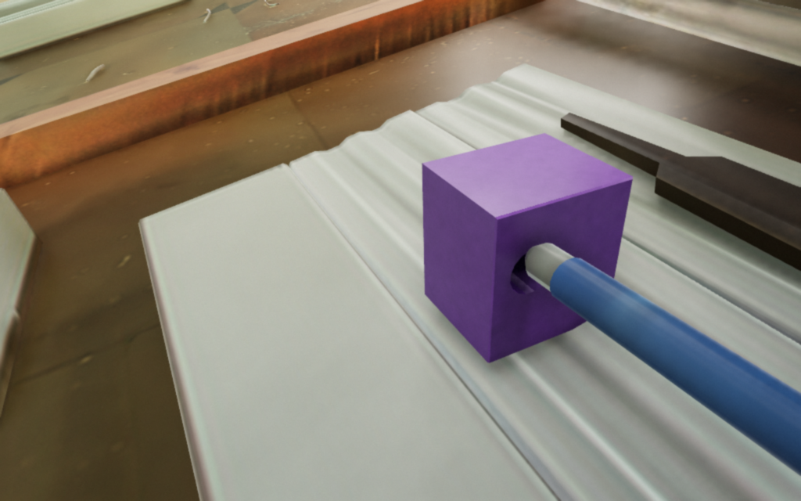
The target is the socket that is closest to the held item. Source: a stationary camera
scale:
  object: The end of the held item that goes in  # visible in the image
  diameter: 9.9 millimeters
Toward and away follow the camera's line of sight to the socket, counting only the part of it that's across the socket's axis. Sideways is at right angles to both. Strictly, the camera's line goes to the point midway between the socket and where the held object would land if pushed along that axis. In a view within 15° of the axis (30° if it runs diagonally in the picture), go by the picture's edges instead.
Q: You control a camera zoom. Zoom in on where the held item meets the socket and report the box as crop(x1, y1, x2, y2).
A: crop(450, 140, 660, 350)
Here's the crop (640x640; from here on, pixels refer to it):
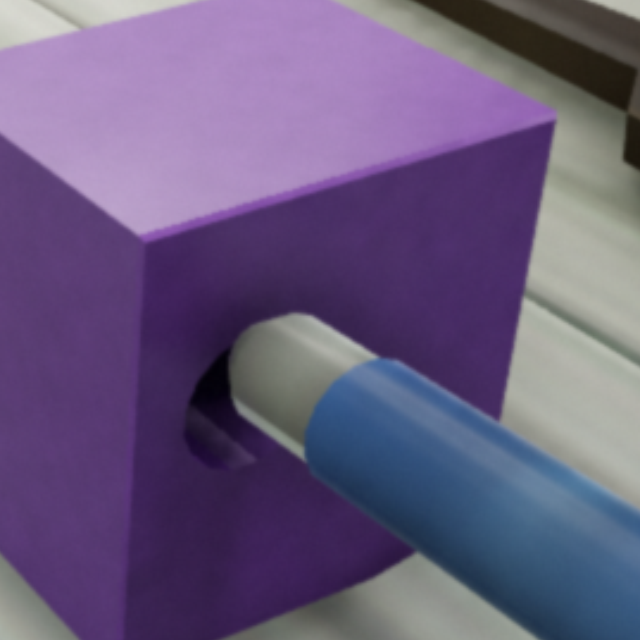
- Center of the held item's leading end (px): (256, 352)
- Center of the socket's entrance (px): (251, 400)
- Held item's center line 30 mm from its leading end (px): (554, 551)
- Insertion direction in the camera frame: [-0.45, -0.46, 0.77]
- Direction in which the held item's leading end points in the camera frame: [-0.44, -0.40, 0.81]
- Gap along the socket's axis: 2.1 mm
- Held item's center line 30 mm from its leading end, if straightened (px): (552, 578)
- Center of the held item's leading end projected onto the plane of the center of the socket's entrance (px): (238, 339)

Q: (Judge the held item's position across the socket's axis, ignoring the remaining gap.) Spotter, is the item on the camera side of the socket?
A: Yes

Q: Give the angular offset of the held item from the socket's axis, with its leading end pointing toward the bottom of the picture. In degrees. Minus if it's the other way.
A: 3

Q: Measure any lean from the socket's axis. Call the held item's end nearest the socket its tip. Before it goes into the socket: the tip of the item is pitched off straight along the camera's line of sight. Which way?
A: Away from the lens
